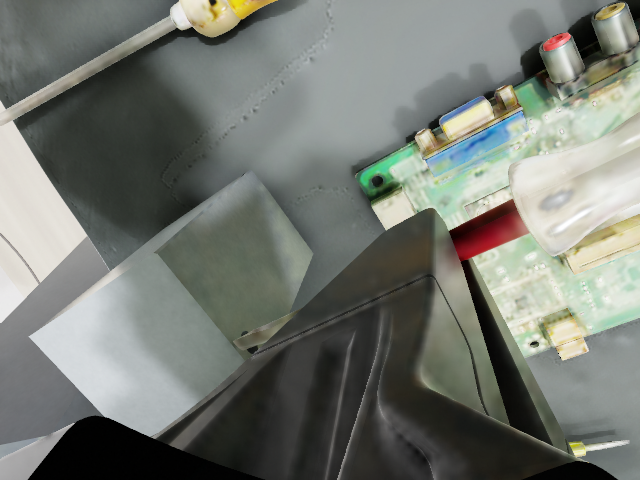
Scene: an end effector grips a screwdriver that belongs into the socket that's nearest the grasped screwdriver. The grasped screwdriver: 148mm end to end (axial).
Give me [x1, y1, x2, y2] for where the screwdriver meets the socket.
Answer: [180, 280, 290, 390]
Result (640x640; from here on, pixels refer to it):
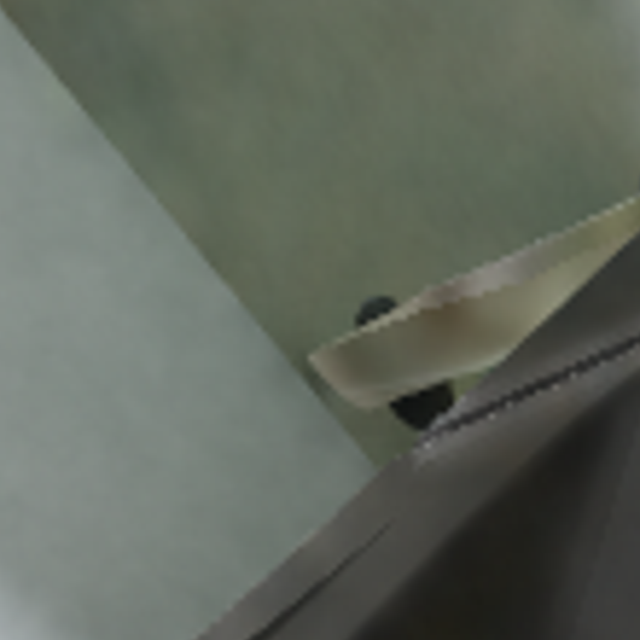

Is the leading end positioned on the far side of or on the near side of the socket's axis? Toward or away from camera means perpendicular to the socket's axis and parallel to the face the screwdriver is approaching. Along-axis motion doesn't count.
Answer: near side

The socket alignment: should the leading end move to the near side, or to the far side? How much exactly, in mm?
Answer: far side, 6 mm

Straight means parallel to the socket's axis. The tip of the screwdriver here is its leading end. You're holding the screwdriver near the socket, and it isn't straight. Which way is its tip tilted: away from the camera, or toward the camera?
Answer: away

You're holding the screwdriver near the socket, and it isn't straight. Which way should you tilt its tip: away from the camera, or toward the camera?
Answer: toward

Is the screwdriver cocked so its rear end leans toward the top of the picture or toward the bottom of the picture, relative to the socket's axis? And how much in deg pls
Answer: down, 3°

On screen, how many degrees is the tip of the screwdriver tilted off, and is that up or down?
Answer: 3°, up

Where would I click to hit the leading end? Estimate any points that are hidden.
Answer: (336, 383)

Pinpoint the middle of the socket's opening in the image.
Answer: (405, 364)

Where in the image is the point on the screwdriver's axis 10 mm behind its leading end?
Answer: (520, 302)

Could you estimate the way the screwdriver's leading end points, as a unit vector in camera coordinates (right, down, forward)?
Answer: [-0.75, 0.41, 0.52]

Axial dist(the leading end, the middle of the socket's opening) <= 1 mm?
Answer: yes

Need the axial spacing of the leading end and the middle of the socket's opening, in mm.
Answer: 1 mm

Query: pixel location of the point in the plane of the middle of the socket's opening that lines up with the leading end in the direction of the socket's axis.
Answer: (324, 390)
